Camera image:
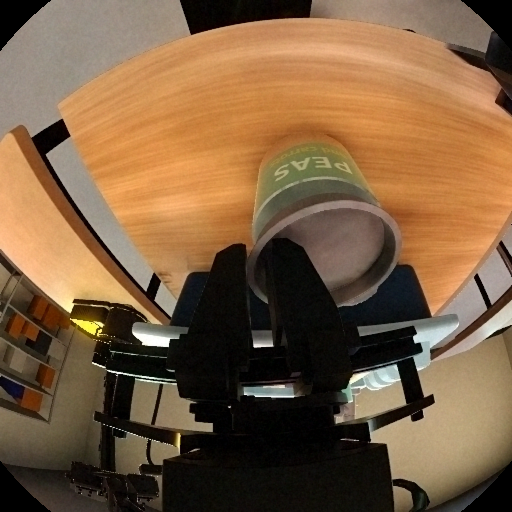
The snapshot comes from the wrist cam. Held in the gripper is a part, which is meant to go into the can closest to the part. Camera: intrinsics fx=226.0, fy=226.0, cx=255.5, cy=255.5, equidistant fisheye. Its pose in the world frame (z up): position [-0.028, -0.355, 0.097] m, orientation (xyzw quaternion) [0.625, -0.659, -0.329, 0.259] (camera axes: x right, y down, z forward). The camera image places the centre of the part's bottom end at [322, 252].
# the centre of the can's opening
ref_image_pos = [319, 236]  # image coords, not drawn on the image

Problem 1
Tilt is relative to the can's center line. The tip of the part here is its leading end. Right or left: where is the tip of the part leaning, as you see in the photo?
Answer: left

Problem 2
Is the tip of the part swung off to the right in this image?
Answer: No.

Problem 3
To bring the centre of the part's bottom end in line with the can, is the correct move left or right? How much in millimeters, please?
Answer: left, 0.2 mm

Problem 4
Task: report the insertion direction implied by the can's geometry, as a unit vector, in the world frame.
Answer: [0.00, 0.00, -1.00]

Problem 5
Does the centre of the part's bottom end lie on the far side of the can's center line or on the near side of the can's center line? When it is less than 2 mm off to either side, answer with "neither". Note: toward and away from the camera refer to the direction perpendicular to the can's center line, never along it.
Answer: neither

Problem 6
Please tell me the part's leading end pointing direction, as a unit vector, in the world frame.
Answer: [-0.05, 0.11, -0.99]

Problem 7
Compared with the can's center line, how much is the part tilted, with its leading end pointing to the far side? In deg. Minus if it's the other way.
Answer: 1

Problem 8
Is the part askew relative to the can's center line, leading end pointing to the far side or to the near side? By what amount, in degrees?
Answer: far side, 1°

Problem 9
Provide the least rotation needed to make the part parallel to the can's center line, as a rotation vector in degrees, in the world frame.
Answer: [-6, -3, 0]

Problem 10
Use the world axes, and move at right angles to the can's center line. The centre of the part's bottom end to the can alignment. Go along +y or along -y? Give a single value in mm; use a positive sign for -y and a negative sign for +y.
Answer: -0.2

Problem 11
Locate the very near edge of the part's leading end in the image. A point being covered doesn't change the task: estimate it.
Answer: [311, 195]

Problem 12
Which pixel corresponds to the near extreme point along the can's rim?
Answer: [308, 180]

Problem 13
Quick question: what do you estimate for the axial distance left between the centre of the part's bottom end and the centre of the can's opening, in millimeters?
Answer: 9.7 mm

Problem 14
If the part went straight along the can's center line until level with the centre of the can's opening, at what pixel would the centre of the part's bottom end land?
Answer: [320, 236]
